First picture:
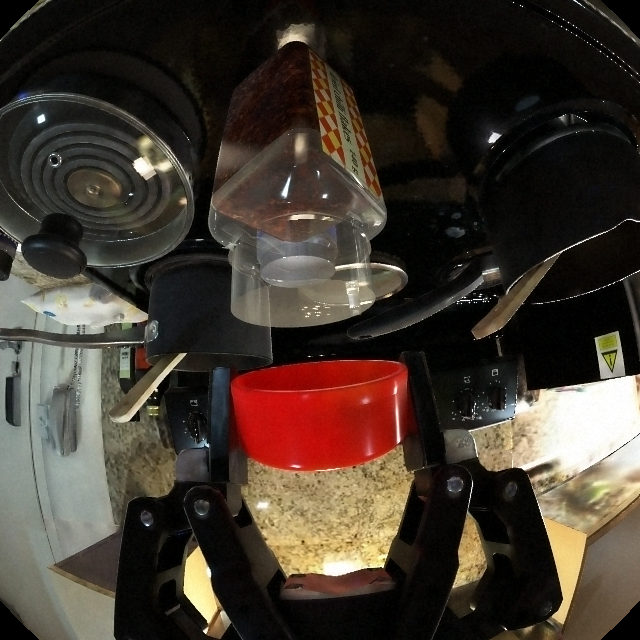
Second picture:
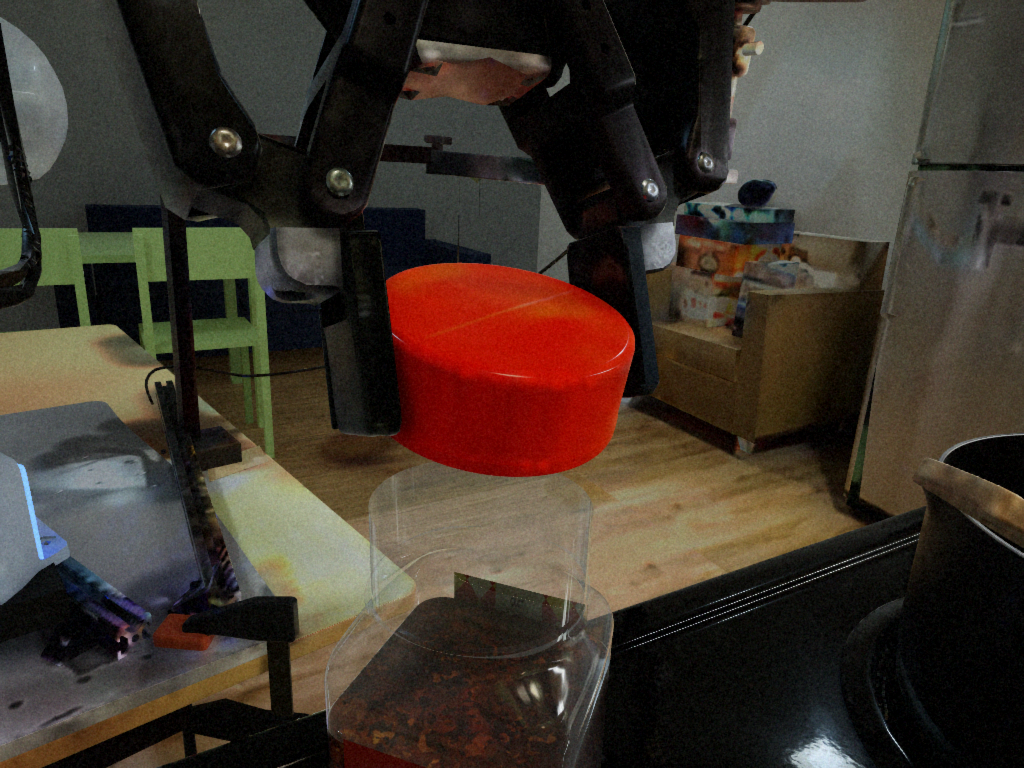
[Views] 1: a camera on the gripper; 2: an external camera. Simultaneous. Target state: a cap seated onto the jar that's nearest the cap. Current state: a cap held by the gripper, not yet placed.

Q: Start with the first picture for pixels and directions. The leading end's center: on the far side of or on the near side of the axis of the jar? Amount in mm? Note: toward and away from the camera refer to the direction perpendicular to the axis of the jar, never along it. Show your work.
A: The first picture: leading end at (318, 370), jar at (303, 309)
The second picture: leading end at (492, 401), jar at (482, 500)
Let g be the gap along the axis, d the offset away from the first picture's camera, and s the offset to the right in the first picture
s ≈ 3.3 mm
In the first picture it looks 19.8 mm out along the axis: 0.95 g + 0.3 d - 0.01 s = 19.8
In the second picture it looks 21.8 mm out along the axis: 0.89 g - 0.4 d + 0.21 s = 21.8
Solving: g = 22.0 mm, d = -3.7 mm
Final answer: near side, 3.7 mm

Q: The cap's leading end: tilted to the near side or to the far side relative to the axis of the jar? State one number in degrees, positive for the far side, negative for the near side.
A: -15

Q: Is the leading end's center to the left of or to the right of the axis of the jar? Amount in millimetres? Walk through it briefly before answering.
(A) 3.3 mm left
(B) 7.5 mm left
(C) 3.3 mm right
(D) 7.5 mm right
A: Leading end at (318, 370), jar at (303, 309)
Gap along the axis ≈ 22.0 mm
Pushed straight on, it lands at (312, 305)
Its miss has a component of 9.6 px right
Scale that way ≈ 2.91 px/mm
Offset = 9.6 / 2.91 = 3.3 mm
Final answer: C
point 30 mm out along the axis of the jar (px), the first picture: (310, 396)
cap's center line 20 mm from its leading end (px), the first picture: (322, 428)
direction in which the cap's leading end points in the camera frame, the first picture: [-0.07, -1.00, 0.01]
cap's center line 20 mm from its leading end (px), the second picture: (506, 320)
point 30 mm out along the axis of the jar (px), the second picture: (487, 372)
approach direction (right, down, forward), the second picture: [-0.04, 0.95, 0.30]
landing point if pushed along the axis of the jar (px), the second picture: (488, 491)
